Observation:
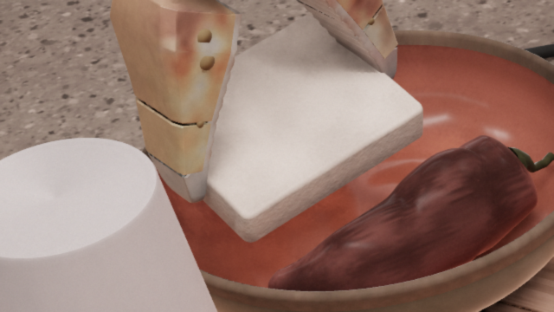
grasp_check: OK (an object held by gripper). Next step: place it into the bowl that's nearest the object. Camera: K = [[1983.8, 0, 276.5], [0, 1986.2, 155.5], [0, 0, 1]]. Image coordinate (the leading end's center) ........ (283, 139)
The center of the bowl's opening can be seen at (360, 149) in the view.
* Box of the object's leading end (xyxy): [141, 40, 425, 247]
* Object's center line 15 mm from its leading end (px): (281, 115)
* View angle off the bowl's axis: 57°
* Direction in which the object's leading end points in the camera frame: [0.05, 0.67, 0.74]
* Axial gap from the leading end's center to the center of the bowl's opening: 15.5 mm
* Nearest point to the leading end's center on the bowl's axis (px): (355, 119)
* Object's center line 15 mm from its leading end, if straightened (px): (277, 109)
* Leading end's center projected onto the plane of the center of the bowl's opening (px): (288, 168)
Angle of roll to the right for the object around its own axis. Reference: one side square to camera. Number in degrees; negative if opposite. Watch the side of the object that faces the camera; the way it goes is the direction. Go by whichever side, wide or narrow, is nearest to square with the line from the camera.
35
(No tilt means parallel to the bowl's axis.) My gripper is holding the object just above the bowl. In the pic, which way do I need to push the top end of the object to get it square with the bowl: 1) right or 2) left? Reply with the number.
2
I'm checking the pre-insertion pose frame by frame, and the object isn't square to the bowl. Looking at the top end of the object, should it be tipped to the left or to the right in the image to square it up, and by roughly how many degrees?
To the left, about 5°
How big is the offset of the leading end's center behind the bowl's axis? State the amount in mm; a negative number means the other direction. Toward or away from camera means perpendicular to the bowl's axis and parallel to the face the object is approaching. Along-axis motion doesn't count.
-5.7
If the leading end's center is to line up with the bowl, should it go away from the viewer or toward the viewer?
Away
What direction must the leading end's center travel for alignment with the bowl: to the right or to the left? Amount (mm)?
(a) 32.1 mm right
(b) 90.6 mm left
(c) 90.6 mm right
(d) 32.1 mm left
a
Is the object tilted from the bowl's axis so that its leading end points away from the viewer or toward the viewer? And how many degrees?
Away, 15°
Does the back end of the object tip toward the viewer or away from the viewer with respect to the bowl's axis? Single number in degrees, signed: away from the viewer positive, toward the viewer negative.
-15
